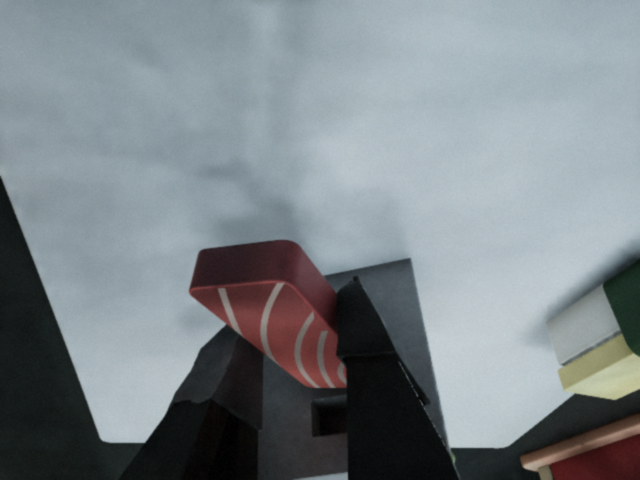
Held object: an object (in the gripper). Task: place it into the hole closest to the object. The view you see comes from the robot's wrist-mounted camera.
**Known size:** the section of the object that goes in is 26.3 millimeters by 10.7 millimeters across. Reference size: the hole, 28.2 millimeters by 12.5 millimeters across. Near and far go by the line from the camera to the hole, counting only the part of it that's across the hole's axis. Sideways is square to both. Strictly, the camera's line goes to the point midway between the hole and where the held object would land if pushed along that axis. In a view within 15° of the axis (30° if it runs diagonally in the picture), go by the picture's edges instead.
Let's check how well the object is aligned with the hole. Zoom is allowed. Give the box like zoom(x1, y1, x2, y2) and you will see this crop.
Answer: zoom(120, 90, 480, 450)
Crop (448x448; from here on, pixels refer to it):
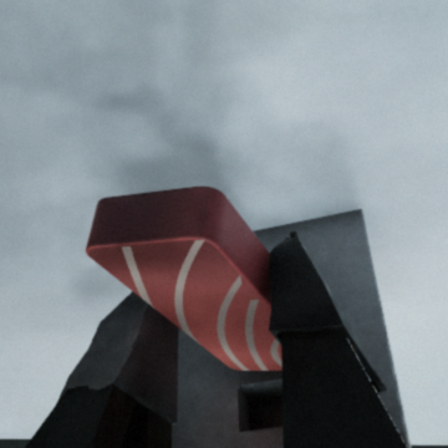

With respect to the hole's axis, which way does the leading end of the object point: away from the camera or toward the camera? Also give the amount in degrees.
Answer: Away, 3 degrees

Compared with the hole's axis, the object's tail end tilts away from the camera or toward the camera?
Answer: Toward

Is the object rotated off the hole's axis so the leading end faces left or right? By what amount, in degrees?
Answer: Right, 7 degrees

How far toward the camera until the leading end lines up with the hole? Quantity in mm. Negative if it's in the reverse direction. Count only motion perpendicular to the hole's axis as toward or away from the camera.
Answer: 10.9

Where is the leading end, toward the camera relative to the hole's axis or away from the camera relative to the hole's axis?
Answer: Away

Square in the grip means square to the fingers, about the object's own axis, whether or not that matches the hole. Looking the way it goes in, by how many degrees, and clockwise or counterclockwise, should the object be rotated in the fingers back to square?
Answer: It should be rotated 10° counterclockwise back to square.

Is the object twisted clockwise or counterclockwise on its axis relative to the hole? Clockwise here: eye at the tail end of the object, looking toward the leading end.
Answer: Clockwise

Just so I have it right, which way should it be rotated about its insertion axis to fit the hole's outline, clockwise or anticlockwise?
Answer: Anticlockwise

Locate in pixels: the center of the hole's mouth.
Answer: (290, 400)

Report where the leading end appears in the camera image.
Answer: (281, 351)

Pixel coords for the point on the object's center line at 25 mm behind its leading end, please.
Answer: (247, 317)

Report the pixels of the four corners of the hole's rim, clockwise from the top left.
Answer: (237, 385), (340, 369), (347, 416), (239, 432)

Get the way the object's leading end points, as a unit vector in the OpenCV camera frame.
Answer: [0.36, 0.51, 0.78]

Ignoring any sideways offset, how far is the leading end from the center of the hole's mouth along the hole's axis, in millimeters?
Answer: 4.6 mm

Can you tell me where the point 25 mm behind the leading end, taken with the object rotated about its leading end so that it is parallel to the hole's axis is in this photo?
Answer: (256, 306)

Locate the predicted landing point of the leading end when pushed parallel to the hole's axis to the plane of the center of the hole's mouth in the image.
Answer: (285, 358)
